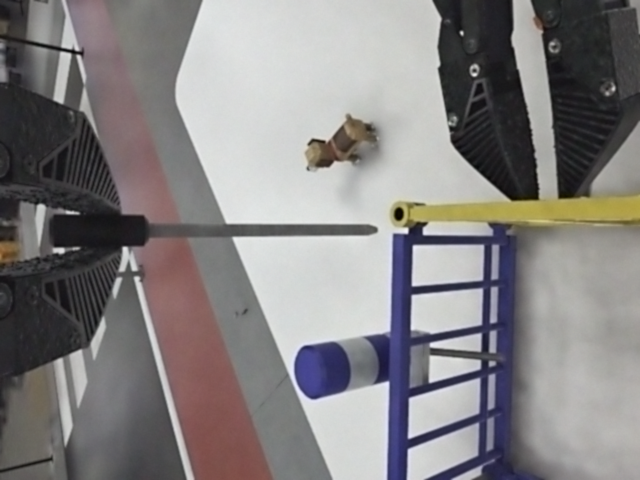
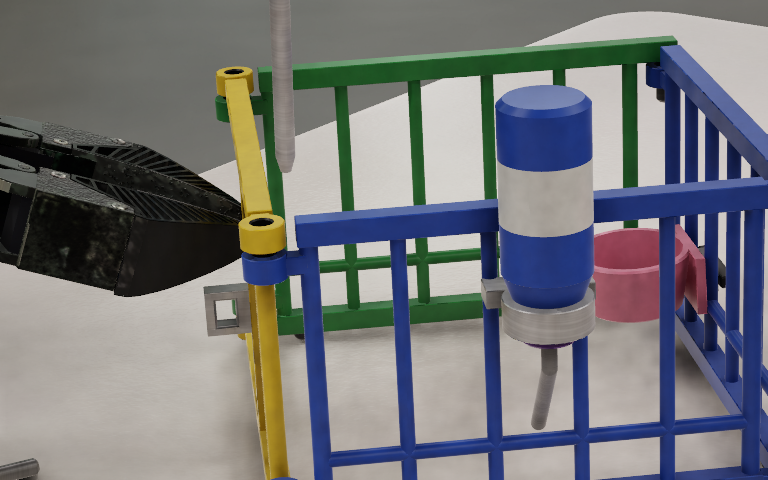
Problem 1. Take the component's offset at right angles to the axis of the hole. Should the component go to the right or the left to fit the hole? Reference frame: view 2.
It should go to the left.
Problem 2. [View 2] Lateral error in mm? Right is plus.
8.5 mm
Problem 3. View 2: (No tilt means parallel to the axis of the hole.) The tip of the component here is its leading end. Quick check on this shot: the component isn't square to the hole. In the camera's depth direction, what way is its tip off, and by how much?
Away from the camera, 11°
